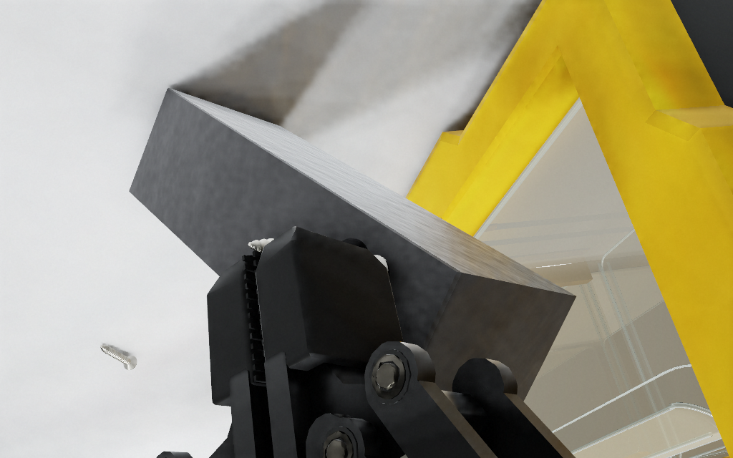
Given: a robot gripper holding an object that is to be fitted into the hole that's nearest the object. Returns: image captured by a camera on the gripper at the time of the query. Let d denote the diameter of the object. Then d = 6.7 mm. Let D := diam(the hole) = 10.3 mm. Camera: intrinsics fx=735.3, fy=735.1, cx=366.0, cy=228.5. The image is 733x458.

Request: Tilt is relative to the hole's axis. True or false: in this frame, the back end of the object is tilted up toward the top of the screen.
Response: True

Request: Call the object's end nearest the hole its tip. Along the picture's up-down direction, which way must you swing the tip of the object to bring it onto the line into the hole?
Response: Upward

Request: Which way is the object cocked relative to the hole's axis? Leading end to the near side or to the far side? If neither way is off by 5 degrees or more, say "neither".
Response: neither

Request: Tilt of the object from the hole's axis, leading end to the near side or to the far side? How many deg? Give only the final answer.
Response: 0 degrees

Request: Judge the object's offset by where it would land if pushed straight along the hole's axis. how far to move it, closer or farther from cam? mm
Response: farther, 6.4 mm
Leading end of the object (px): (374, 275)
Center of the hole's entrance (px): (348, 268)
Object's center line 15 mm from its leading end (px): (305, 258)
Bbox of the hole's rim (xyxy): [327, 237, 371, 299]
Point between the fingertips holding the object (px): (288, 224)
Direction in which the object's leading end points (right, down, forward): [0.67, 0.21, 0.71]
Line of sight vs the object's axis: 43 degrees

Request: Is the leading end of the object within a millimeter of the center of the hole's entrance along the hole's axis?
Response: Yes
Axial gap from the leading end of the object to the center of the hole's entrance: 0.0003 m
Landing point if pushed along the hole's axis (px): (375, 276)
